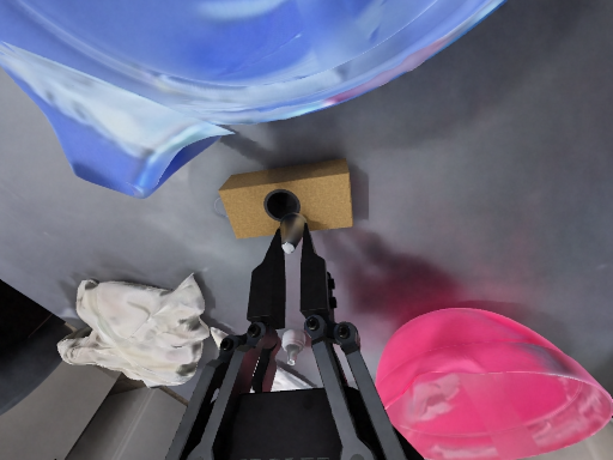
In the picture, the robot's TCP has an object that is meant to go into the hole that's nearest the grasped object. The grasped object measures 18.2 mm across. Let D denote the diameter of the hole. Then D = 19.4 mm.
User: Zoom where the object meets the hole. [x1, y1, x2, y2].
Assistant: [240, 190, 360, 310]
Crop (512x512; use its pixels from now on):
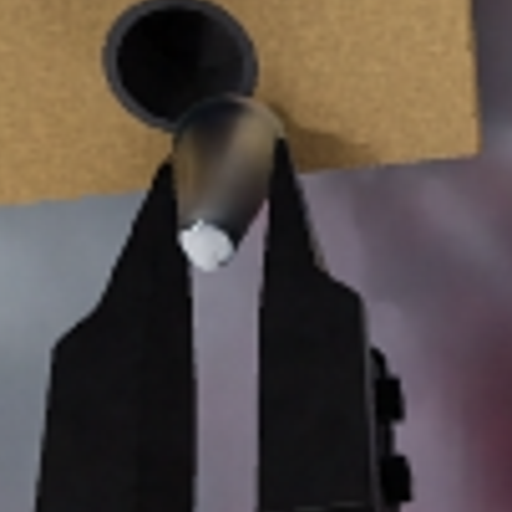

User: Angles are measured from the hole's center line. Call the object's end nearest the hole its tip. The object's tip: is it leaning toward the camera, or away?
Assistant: away

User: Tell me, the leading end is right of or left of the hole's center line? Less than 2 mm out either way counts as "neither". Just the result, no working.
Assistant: right

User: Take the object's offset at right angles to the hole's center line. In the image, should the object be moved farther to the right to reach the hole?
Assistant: No

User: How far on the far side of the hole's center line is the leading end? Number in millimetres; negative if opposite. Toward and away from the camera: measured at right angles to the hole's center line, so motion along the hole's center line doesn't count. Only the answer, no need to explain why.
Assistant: 10.2

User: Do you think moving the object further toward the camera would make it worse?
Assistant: No

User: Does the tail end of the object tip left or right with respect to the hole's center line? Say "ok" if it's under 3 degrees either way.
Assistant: ok

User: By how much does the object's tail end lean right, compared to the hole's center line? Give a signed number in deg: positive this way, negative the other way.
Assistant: -1.7
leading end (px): (230, 147)
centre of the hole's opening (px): (180, 66)
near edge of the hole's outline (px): (192, 9)
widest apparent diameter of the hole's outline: 129 px
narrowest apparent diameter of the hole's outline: 113 px
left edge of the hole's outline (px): (117, 51)
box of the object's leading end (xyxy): [173, 93, 288, 198]
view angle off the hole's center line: 28.9 degrees
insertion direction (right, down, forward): [0.06, -0.54, 0.84]
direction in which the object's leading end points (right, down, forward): [0.07, -0.47, 0.88]
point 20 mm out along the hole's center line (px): (159, 135)
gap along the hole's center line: 2.4 mm
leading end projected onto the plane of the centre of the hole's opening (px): (232, 138)
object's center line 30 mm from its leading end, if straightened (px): (208, 267)
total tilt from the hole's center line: 5.0 degrees
